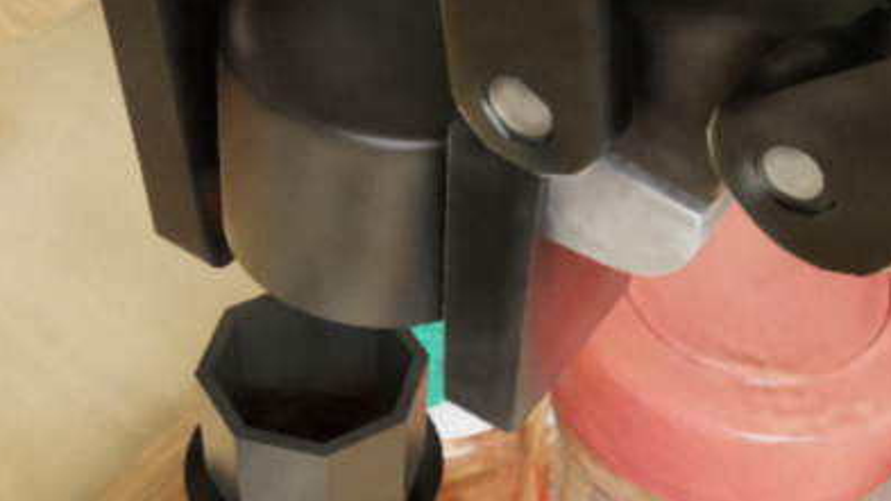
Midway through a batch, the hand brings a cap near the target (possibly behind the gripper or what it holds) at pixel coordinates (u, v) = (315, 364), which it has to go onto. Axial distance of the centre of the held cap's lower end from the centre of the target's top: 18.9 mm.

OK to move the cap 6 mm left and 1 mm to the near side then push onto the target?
Not yet. Swing the cap's tail end 3° left and 4° to the near side, pivoting on its bottom. Then make that move, and slide it straight on.

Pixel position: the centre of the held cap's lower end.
(379, 220)

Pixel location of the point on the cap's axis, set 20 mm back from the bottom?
(396, 31)

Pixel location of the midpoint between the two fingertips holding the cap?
(399, 265)

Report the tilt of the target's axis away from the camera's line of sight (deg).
38°

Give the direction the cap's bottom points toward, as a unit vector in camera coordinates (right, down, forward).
[-0.23, 0.68, 0.70]

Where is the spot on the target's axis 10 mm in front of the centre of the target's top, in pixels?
(312, 295)

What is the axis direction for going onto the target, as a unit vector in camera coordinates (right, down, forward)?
[-0.18, 0.63, 0.75]

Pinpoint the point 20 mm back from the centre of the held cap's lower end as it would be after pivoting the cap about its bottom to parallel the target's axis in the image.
(381, 41)

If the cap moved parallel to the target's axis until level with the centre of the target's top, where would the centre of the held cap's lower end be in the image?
(377, 355)
